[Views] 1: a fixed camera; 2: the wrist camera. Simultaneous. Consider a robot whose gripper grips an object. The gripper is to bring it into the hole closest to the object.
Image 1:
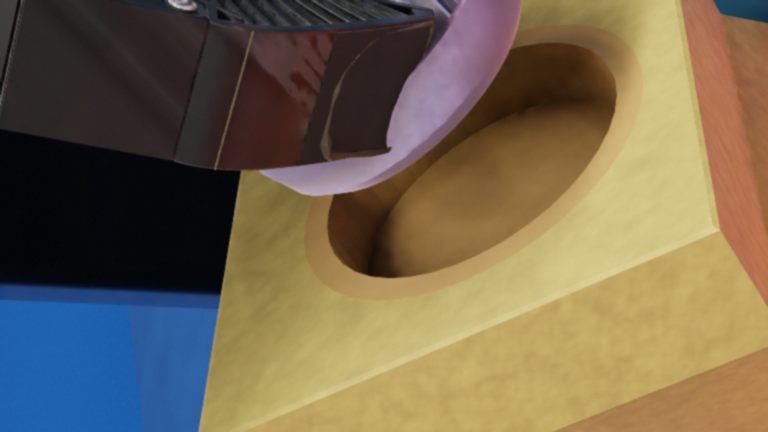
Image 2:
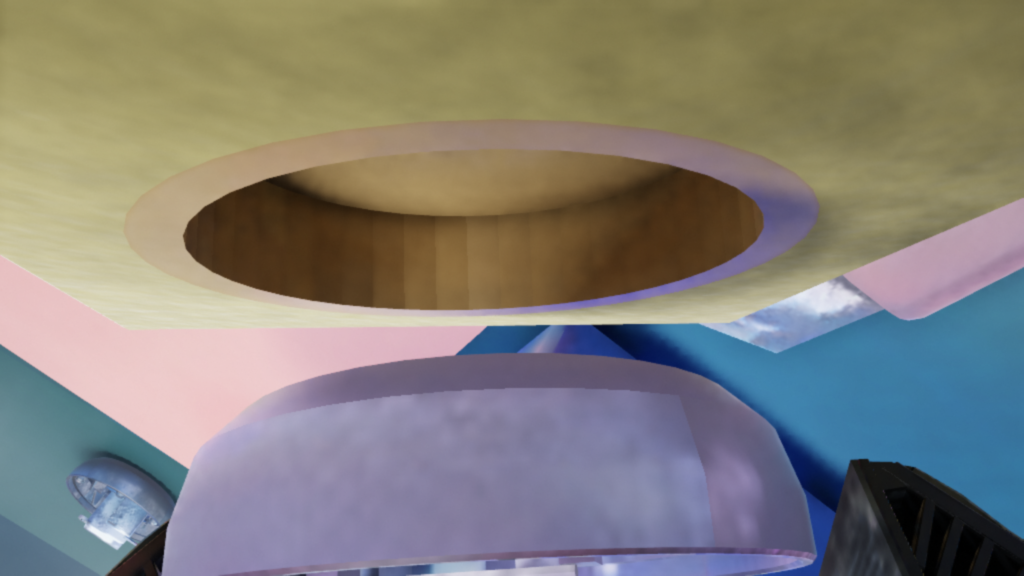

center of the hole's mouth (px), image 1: [467, 155]
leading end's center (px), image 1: [411, 81]
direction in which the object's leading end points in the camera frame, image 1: [0.66, 0.60, 0.46]
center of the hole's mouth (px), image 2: [478, 256]
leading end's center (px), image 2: [488, 429]
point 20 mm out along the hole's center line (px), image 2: [484, 426]
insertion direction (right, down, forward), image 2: [-0.04, -0.97, 0.22]
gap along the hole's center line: 20 mm
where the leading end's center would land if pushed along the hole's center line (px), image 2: [482, 254]
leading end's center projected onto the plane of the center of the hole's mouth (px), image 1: [464, 156]
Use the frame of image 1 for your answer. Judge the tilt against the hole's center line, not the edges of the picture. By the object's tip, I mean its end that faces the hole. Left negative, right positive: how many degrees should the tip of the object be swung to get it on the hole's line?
-10.2°
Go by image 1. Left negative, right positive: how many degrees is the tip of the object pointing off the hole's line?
10.2°
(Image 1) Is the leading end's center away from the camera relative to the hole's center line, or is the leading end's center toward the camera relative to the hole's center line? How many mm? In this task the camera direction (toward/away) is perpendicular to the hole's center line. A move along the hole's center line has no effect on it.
away, 1 mm
